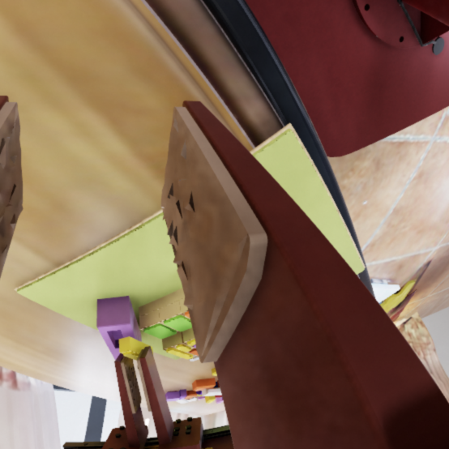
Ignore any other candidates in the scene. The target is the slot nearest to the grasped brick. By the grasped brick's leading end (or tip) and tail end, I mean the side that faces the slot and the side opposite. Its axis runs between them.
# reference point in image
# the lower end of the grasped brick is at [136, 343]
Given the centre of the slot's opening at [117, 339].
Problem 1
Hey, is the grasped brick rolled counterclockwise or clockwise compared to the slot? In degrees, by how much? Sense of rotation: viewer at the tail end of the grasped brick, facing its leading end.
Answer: Counterclockwise, 22.2°

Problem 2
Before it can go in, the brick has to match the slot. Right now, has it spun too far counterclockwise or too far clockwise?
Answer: counterclockwise

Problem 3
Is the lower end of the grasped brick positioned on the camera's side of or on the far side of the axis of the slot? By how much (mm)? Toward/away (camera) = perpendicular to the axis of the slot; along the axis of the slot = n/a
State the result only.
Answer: 0 mm

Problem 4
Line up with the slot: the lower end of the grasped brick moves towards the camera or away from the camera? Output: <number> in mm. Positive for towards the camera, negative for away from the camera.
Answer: 0

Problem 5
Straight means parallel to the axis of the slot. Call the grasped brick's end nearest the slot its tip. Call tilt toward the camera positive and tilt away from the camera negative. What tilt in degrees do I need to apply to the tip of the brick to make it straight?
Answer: -3.5°

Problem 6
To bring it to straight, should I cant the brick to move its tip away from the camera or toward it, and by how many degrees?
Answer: Tip away from the camera, 3.5°

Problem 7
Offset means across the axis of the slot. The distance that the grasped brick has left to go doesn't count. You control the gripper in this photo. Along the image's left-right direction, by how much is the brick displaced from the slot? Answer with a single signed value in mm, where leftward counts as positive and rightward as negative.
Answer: -12 mm

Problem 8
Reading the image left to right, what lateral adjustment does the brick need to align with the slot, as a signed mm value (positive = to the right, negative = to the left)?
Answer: -12 mm

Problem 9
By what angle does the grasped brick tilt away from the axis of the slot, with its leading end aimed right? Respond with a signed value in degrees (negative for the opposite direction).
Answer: -1.3
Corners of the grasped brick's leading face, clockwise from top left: [118, 339], [129, 336], [152, 346], [142, 349]
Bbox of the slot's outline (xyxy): [106, 329, 127, 348]
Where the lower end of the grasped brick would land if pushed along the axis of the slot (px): [136, 338]
